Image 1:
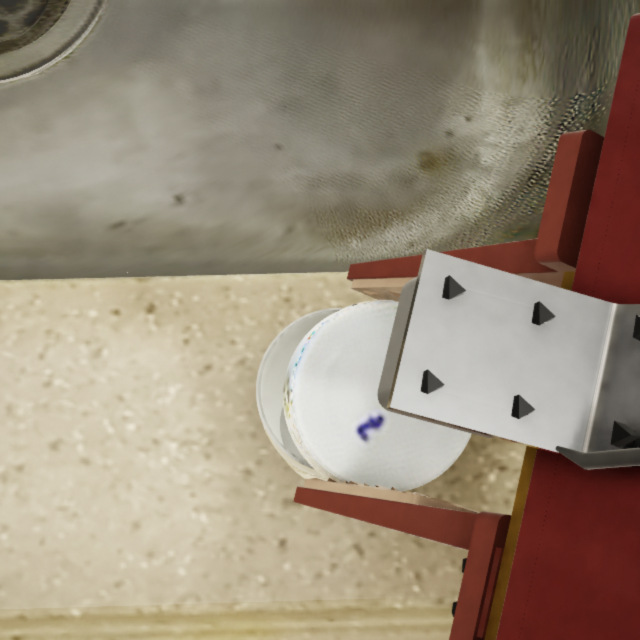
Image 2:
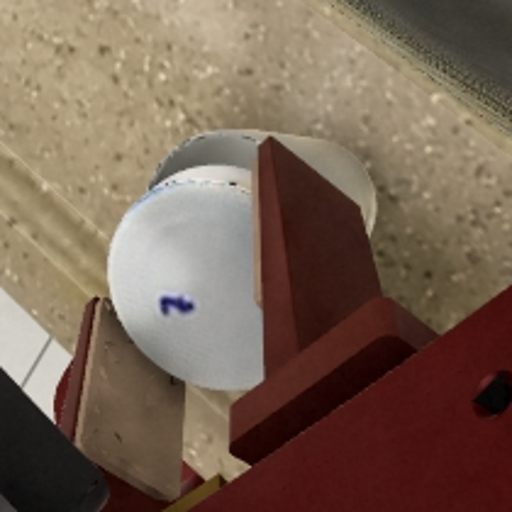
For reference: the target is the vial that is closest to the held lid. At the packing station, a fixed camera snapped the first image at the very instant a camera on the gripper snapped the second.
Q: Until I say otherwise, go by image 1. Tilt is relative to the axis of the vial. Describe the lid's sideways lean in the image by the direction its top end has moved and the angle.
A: Right, 12°
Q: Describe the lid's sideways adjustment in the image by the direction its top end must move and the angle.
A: Left, 12°
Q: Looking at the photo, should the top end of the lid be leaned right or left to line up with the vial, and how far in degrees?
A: Left, 12°
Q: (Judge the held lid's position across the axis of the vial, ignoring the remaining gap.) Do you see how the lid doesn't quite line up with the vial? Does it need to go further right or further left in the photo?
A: It needs to go further left.
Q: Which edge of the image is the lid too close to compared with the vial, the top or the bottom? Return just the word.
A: bottom
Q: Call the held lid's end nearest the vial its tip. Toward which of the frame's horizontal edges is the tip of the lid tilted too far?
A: Toward the top edge
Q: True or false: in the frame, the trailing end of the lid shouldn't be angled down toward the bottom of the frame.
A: True
